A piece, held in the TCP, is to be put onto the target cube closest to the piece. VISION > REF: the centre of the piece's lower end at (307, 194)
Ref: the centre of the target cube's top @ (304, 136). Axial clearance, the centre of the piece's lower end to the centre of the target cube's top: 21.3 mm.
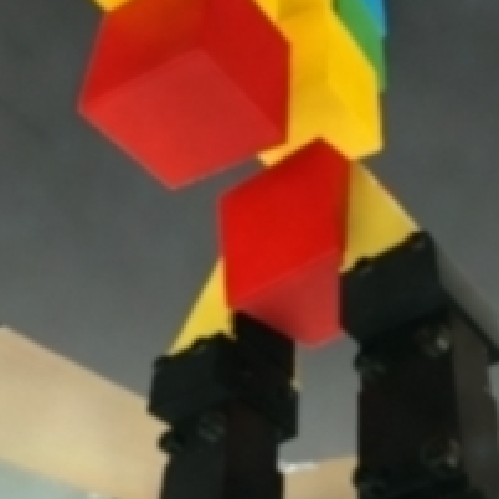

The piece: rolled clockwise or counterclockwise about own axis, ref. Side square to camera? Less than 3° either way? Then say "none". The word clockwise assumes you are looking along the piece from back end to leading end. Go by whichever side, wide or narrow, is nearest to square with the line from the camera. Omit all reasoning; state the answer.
counterclockwise
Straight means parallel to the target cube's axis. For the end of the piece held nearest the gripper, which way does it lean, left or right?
right
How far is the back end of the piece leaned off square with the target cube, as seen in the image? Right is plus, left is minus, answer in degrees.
7°
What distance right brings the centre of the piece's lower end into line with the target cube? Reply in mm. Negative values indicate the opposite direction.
-0.8
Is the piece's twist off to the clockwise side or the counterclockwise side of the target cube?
counterclockwise
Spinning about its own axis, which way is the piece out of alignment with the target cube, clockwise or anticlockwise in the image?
It's out anticlockwise.
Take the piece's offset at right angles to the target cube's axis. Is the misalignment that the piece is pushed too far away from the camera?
No
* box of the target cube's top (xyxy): [222, 79, 383, 185]
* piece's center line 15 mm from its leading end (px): (315, 247)
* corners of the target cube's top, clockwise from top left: (222, 122), (328, 79), (383, 151), (284, 185)
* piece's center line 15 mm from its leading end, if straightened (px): (306, 248)
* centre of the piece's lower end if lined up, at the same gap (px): (304, 204)
